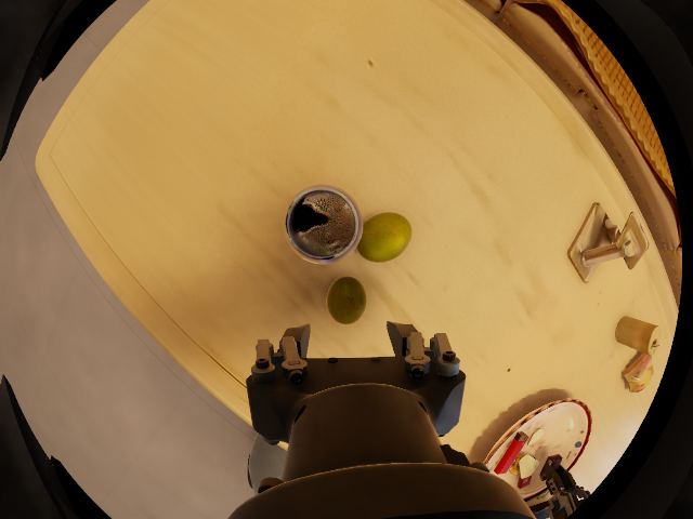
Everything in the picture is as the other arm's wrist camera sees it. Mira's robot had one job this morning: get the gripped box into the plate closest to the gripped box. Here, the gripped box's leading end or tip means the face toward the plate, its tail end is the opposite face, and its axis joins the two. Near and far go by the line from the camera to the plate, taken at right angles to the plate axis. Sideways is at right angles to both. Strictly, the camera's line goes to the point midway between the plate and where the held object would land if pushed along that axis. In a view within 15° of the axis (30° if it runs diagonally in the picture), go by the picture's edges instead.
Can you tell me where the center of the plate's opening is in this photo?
(539, 459)

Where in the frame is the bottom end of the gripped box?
(549, 465)

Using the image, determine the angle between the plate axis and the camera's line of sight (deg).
57°

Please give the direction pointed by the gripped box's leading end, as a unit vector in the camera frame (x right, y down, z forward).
[-0.02, -0.09, 1.00]

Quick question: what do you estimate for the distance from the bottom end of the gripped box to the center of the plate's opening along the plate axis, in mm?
4.9 mm

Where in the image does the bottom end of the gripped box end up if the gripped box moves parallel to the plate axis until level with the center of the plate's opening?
(547, 463)

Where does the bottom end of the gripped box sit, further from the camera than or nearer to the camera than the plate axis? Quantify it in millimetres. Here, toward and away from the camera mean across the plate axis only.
Unclear from this view: probably between 17.0 mm further and 33.0 mm further. A closer look or another angle would help.

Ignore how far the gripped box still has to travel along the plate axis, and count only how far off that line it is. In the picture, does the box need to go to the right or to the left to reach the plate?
It needs to go to the left.

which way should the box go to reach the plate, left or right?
left

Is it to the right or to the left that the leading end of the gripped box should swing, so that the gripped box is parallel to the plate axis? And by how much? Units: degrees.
0°

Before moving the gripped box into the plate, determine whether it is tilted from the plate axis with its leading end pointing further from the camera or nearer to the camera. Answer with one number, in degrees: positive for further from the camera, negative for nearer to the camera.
0
